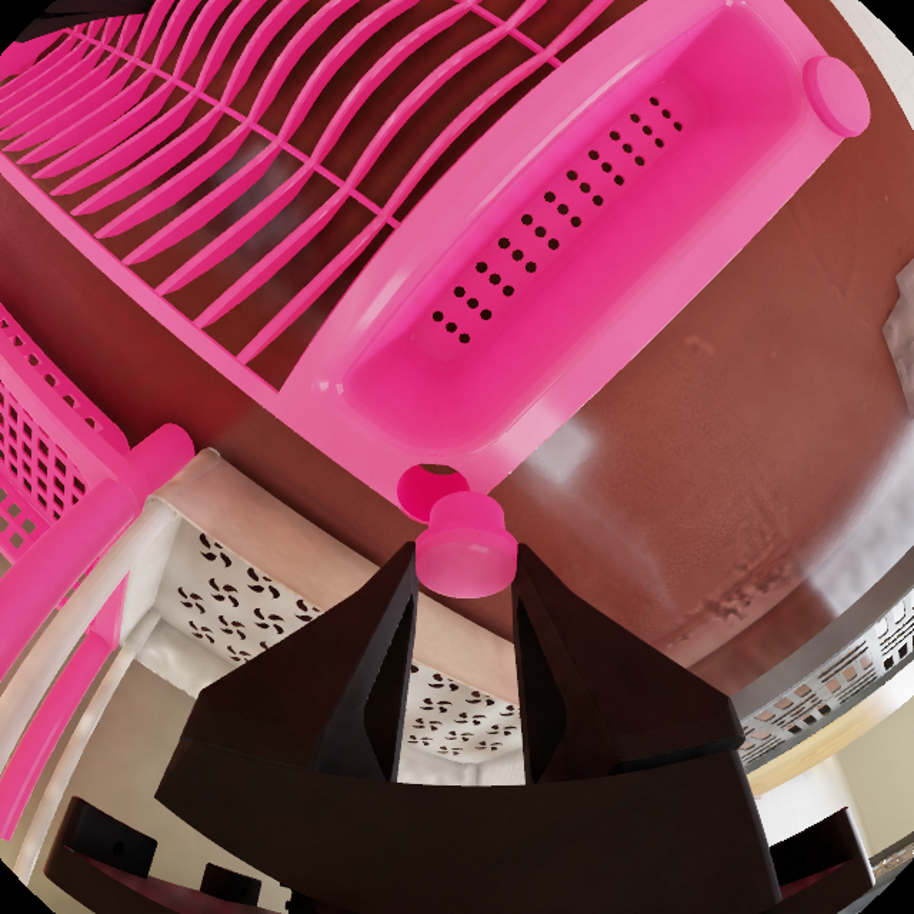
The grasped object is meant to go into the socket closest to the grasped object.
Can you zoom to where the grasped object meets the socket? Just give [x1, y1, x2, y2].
[340, 390, 610, 660]
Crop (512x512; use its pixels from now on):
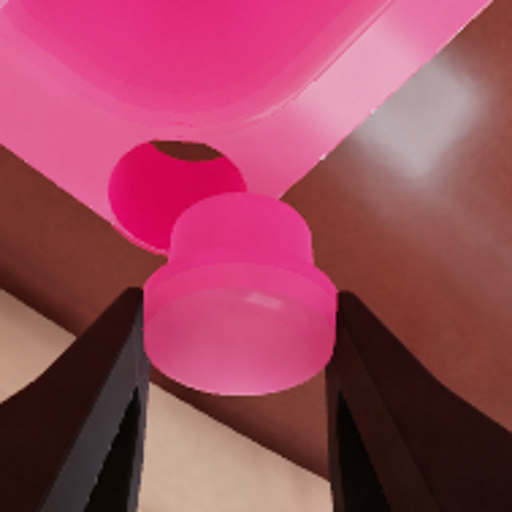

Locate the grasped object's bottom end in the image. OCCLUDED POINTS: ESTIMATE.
[241, 242]

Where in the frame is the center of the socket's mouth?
[177, 197]

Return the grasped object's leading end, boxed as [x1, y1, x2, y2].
[171, 192, 311, 286]

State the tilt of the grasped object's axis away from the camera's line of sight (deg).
48 deg

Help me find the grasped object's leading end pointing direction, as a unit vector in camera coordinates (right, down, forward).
[0.03, -0.64, 0.77]

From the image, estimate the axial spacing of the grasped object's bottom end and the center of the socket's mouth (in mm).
11.6 mm

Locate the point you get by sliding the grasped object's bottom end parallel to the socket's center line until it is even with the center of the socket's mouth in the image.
[243, 201]

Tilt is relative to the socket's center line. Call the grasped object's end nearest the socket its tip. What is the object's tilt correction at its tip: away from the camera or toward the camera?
The tip needs 11° away from the camera.

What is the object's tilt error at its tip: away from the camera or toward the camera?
The tip is off by 11° toward the camera.
